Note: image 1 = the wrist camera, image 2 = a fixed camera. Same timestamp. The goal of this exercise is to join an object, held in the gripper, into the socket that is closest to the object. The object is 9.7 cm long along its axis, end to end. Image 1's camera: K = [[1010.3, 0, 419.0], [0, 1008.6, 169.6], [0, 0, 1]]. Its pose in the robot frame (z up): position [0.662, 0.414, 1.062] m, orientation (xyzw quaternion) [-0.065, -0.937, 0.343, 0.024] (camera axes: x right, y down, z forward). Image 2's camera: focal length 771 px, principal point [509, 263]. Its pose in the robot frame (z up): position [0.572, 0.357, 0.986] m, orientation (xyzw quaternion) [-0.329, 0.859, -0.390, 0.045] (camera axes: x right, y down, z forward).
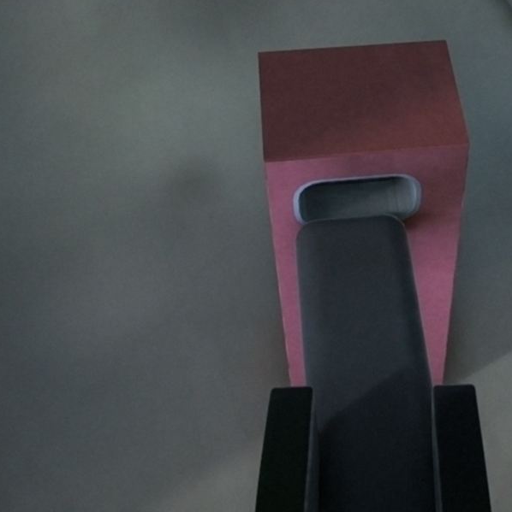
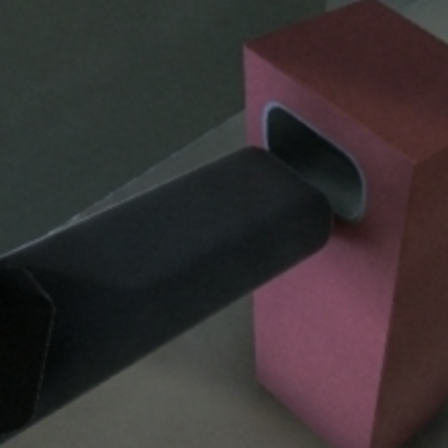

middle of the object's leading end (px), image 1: [349, 227]

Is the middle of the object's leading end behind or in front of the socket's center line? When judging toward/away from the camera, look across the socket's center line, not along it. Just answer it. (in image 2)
behind

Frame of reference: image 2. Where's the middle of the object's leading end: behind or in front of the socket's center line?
behind

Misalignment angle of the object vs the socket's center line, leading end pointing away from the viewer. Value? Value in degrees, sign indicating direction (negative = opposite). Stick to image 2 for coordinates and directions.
1
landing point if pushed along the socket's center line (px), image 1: [348, 222]
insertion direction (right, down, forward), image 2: [0.60, -0.48, 0.64]
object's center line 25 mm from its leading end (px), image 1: [361, 325]
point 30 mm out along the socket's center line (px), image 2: [167, 238]

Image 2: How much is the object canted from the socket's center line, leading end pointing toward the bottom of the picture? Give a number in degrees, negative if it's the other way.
0
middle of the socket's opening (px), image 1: [357, 201]
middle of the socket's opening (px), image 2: [312, 163]
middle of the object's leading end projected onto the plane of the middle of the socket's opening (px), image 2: [304, 186]
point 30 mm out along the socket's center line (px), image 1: [373, 322]
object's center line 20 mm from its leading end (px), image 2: [209, 237]
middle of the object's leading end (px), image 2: [299, 189]
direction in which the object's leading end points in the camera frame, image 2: [0.60, -0.47, 0.65]
